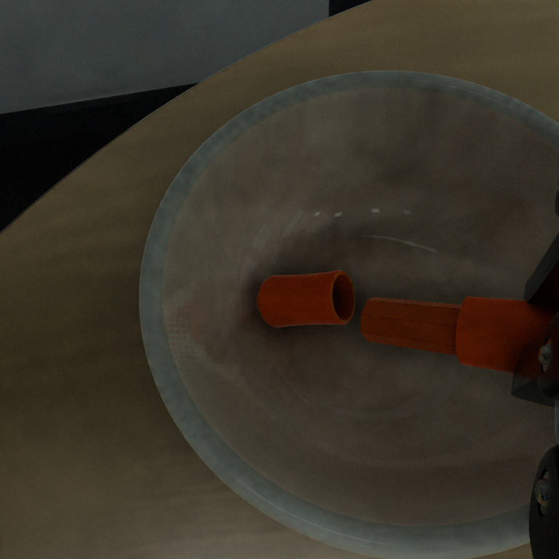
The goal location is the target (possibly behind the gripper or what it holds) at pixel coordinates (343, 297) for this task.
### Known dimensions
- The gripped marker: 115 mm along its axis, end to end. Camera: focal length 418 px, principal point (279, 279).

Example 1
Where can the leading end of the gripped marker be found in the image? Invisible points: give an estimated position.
(371, 318)

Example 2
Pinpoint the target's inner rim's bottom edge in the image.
(344, 320)

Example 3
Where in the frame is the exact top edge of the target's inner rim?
(342, 274)

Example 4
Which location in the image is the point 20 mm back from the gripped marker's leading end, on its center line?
(438, 327)

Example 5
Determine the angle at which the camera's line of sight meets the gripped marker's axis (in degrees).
64

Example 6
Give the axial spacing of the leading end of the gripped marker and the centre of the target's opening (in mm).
10.5

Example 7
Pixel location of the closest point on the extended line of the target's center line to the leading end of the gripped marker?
(374, 295)

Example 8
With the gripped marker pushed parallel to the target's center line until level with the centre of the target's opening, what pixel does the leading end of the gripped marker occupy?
(339, 319)

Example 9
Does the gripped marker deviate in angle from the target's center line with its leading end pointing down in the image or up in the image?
up

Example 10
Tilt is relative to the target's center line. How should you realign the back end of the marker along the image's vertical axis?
Tilt it up

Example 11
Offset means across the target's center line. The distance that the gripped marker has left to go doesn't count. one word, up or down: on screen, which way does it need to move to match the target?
up

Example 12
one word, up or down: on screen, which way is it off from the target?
down

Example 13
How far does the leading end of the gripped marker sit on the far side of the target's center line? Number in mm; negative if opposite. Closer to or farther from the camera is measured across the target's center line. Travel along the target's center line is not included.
-3.4

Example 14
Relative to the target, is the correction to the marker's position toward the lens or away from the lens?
Away from the lens

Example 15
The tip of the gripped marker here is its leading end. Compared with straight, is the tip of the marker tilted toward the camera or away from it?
The tip is tilted 3° away from the camera.
